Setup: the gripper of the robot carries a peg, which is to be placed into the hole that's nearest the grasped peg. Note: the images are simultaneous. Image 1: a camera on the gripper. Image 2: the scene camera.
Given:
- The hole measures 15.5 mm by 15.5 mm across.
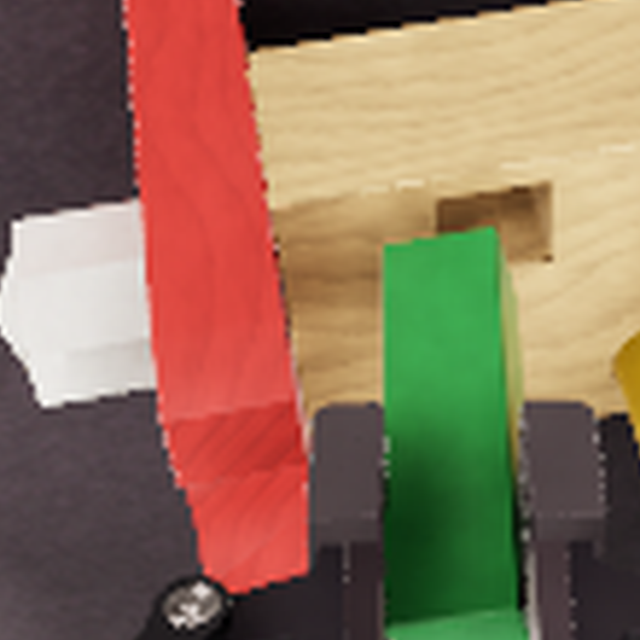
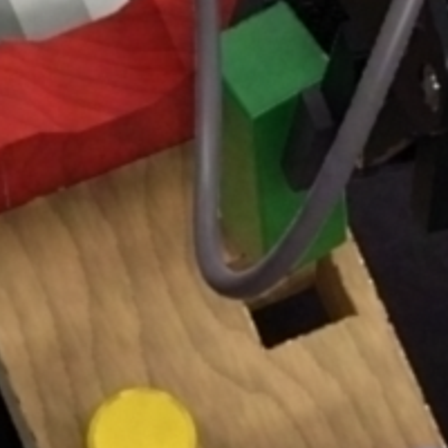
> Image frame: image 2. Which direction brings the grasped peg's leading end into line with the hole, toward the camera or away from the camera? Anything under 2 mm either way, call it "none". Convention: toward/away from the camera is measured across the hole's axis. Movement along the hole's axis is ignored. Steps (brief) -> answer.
Image 2: leading end at (284, 230), hole at (291, 288)
Image 1: leading end at (450, 268), hole at (494, 231)
Let g be the gap along the axis, d the offset away from image 2's camera, and s the offset to the right in image 2
s ≈ -1.3 mm
In image 2 it looks 8.9 mm out along the axis: 0.31 g + 0.95 d = 8.9
In image 1 it looks 3.0 mm out along the axis: 0.76 g - 0.35 d - 0.55 s = 3.0
Solving: g = 6.4 mm, d = 7.3 mm
=> Toward

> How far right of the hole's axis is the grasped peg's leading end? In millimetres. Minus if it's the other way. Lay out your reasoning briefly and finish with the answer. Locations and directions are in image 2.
Leading end at (284, 230), hole at (291, 288)
Gap along the axis ≈ 6.4 mm
Pushed straight in, it lands at (284, 243)
Its miss has a component of 8.5 px left
Scale that way ≈ 6.42 px/mm
Offset = 8.5 / 6.42 = 1.3 mm
=> -1.3

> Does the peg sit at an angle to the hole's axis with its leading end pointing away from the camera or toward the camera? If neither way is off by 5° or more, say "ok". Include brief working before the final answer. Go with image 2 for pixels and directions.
Leading end at (284, 230)
50 mm back along its center line: (268, 71)
If it were straight, that would be at (287, 117)
The difference has a component of 46.8 px away from the camera
At about 6.51 px/mm, that's 46.8 / 6.51 = 7.2 mm
Its back end leans asin(7.2 / 50) = 8° that way, so its leading end points toward the camera
=> Toward

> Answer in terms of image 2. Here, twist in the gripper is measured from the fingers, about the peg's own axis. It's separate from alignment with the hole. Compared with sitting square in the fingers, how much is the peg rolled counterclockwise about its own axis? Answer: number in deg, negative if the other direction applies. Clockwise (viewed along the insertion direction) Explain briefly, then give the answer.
Across its leading end, its midline runs from (243, 254) to (325, 206)
Square in the fingers, that would run from (238, 245) to (330, 214)
So it's rolled about 13° counterclockwise
=> 13

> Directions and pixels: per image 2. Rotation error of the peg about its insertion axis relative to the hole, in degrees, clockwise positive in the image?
-10

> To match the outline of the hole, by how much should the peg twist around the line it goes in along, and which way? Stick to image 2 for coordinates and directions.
Clockwise, 10°.

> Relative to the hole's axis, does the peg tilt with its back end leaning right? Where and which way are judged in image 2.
No

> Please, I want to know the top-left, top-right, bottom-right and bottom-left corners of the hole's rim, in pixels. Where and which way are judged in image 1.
(434, 202), (551, 182), (552, 260), (440, 279)

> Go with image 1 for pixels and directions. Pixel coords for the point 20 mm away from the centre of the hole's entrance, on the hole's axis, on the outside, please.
(527, 350)

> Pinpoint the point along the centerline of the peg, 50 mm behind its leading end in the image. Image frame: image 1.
(464, 623)

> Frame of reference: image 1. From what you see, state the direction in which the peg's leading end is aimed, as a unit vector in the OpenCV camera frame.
[-0.01, -0.67, 0.74]

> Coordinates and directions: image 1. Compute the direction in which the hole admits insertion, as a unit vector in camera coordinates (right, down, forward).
[-0.17, -0.66, 0.73]

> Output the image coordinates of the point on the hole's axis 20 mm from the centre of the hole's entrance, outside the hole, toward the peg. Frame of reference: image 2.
(292, 246)

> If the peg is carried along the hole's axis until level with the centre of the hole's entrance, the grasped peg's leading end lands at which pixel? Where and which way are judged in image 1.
(441, 232)
